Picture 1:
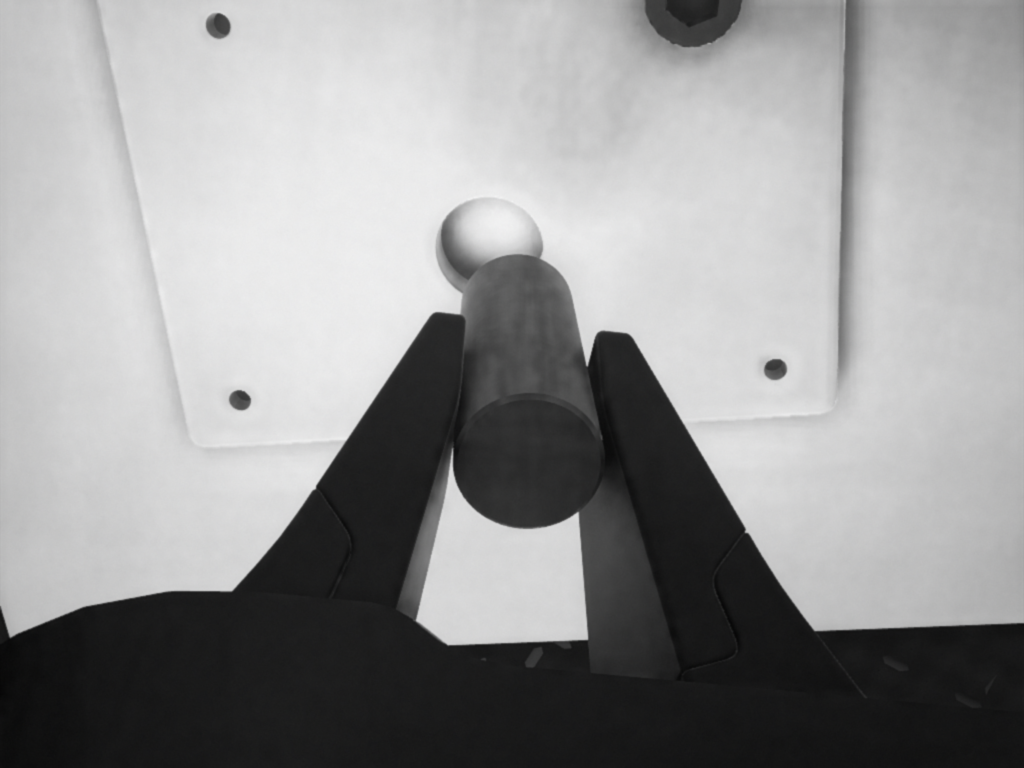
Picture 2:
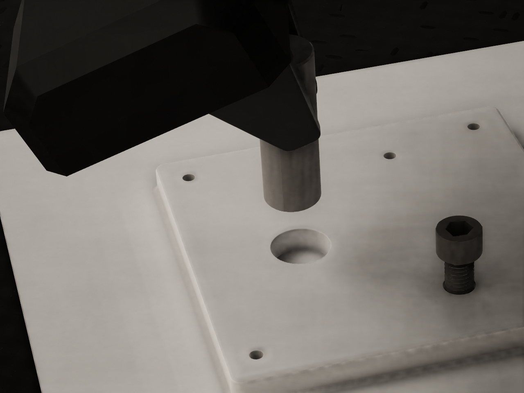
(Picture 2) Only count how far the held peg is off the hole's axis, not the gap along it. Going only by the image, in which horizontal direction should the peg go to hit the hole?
Rightward

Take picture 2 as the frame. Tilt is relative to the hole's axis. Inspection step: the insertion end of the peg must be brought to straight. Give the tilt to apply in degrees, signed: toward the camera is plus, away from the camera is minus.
5°

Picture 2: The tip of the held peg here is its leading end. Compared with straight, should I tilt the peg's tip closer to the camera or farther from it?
Closer to the camera.

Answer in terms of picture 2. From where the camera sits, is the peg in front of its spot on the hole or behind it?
in front
